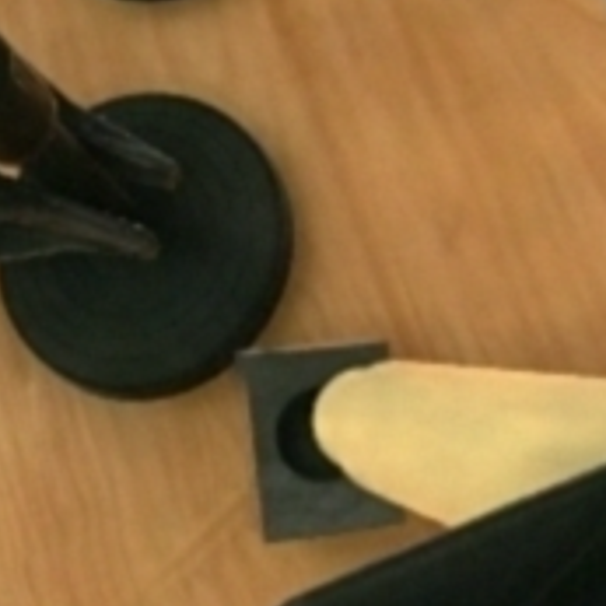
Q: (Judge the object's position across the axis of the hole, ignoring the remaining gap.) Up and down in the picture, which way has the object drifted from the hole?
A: Up

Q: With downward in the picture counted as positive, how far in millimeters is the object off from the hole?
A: -8.0 mm

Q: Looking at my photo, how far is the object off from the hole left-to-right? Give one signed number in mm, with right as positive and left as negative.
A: +3.0 mm

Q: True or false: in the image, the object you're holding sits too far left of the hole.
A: False

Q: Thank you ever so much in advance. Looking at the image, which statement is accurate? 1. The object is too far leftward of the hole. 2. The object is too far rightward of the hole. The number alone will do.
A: 2

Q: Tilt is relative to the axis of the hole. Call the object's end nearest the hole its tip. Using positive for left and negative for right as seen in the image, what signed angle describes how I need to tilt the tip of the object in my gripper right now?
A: -10°
